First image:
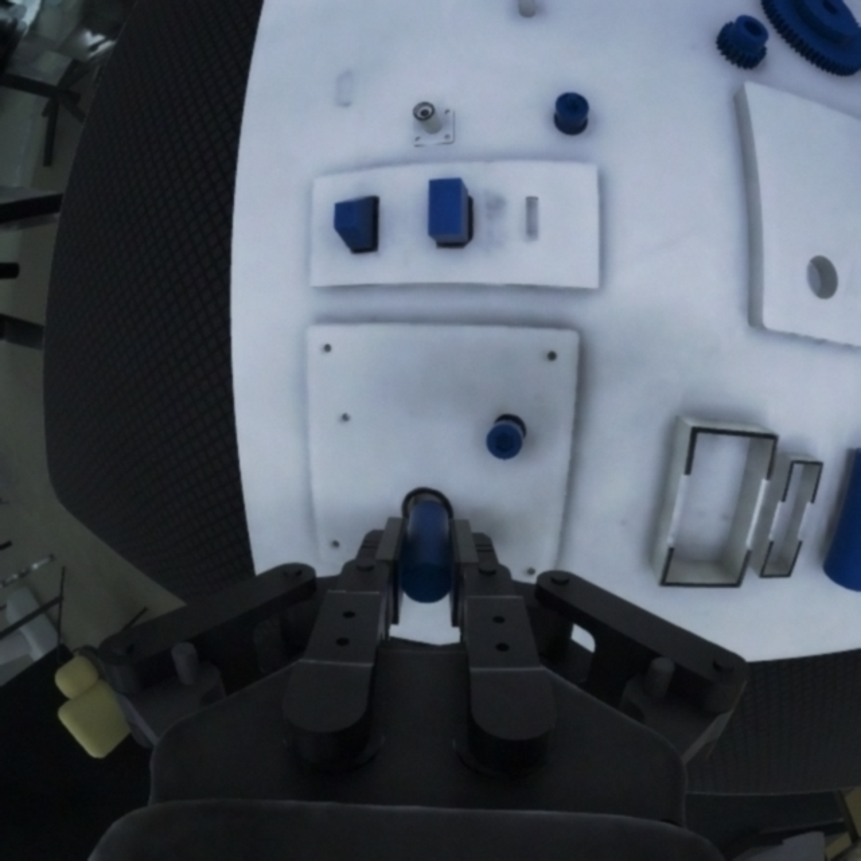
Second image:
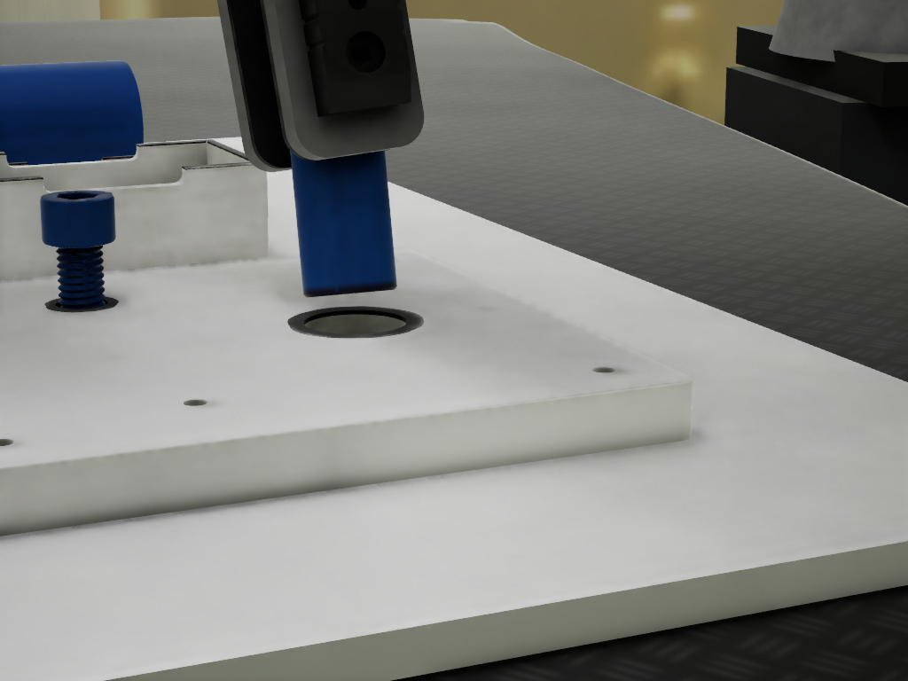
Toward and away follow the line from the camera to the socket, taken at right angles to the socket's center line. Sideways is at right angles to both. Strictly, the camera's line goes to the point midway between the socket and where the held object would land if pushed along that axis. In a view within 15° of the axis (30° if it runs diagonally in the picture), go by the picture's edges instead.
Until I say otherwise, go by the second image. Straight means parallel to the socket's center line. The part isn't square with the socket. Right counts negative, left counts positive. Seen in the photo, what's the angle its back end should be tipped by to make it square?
-4°

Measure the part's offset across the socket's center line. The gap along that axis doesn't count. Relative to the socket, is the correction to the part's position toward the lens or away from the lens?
Toward the lens

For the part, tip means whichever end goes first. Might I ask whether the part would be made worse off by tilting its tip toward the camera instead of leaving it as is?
Yes

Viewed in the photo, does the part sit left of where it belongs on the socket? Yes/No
Yes

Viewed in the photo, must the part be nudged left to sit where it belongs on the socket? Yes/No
No
